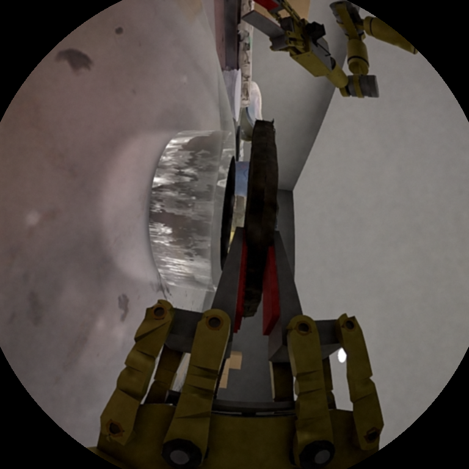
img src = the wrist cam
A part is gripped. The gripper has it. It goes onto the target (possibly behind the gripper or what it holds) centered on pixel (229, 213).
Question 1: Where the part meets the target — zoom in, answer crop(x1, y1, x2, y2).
crop(100, 150, 370, 420)
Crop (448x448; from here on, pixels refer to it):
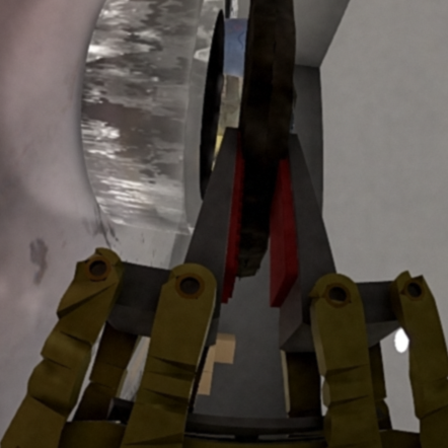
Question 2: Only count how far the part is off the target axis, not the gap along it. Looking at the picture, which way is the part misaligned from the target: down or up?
Down
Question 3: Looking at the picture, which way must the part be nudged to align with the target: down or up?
Up
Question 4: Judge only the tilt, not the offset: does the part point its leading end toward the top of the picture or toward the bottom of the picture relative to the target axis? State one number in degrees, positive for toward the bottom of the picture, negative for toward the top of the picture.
0
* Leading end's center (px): (238, 117)
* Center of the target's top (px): (214, 105)
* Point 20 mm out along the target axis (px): (242, 108)
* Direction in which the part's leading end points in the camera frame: [-0.99, -0.10, 0.04]
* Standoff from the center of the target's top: 17.4 mm
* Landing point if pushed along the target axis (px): (211, 115)
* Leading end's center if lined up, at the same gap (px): (239, 107)
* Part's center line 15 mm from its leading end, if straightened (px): (261, 120)
